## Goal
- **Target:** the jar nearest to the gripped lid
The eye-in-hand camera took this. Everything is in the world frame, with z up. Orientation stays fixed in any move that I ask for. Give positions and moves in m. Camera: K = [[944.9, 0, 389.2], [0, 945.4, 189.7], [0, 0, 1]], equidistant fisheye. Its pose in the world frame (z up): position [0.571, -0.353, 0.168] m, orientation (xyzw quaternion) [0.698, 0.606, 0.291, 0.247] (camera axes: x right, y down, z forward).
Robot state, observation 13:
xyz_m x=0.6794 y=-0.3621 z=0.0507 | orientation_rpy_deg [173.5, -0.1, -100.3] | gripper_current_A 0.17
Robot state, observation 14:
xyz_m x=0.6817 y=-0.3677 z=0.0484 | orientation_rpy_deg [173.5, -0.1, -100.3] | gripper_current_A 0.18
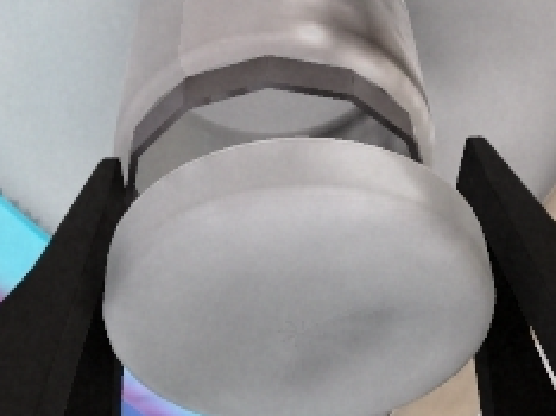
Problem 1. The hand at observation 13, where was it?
x=0.6794 y=-0.3621 z=0.0507

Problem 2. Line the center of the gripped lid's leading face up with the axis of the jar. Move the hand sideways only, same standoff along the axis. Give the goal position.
x=0.6836 y=-0.3710 z=0.0484

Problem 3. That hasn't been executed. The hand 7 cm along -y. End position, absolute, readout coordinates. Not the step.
x=0.6817 y=-0.4377 z=0.0484
